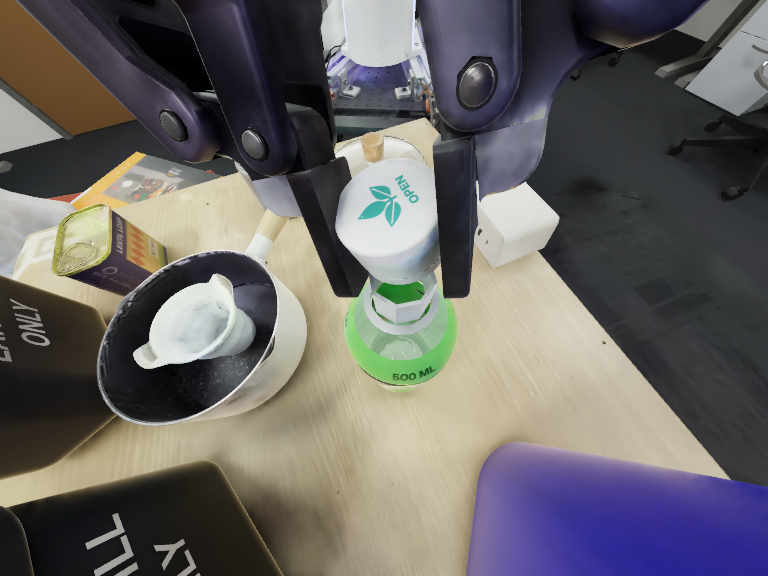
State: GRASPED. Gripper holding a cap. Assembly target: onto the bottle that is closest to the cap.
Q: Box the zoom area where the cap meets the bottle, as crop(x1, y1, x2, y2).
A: crop(300, 130, 520, 350)
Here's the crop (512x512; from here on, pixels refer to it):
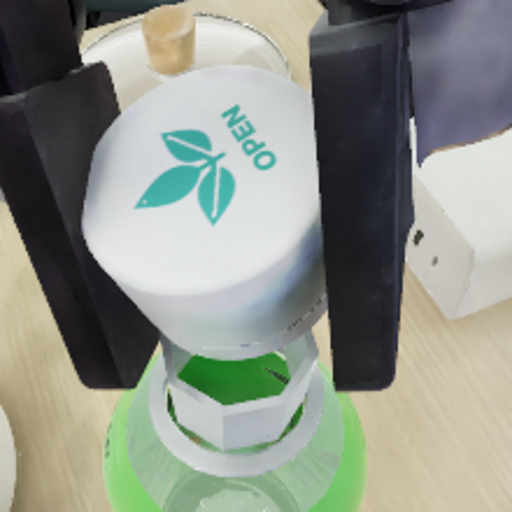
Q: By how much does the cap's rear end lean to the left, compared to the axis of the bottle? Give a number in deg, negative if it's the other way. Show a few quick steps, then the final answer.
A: Leading end at [240, 263]
20 mm back along its center line: [197, 174]
If it were straight, that would be at [243, 152]
The difference has a component of 45.2 px to the left
At about 9.14 px/mm, that's 45.2 / 9.14 = 4.9 mm
Its rear end leans asin(4.9 / 20) = 14° that way, so its leading end points to the right
Answer: 14
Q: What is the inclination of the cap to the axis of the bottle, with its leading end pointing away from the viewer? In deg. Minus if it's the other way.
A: 7
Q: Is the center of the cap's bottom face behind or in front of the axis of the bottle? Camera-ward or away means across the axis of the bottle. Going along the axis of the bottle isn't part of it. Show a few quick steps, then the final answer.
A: Leading end at [240, 263], bottle at [237, 340]
Gap along the axis ≈ 8.3 mm
Pushed straight on, it lands at [239, 295]
Its miss has a component of 45.3 px away from the viewer
Scale that way ≈ 5.6 px/mm
Offset = 45.3 / 5.6 = 8.1 mm
Answer: behind
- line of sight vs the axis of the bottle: 28 degrees
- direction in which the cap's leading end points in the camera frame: [0.31, 0.31, 0.90]
